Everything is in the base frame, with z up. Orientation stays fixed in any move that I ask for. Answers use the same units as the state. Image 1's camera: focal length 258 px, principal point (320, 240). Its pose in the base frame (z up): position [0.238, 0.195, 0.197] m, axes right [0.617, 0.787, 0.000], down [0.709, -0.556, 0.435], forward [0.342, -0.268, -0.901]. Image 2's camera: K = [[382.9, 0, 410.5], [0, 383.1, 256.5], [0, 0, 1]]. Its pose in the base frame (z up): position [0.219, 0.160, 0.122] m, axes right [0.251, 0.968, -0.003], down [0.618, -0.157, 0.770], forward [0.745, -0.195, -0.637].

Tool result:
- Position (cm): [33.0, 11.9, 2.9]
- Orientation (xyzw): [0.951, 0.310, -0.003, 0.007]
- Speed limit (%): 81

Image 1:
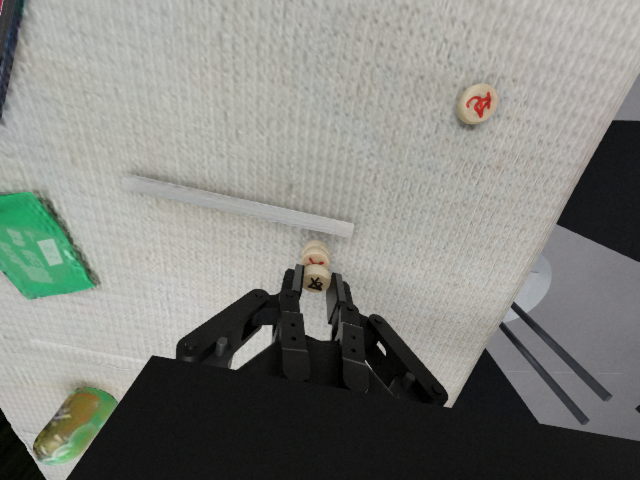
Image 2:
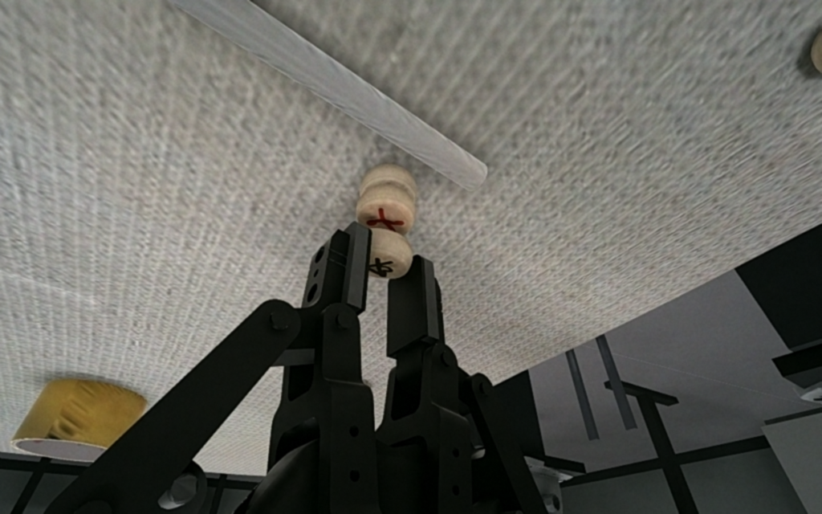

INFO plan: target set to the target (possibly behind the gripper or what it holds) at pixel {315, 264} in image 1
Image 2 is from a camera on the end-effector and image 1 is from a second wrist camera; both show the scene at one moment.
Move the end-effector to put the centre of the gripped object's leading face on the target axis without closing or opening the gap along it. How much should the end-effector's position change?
[-0.3, 0.1, 0.0]
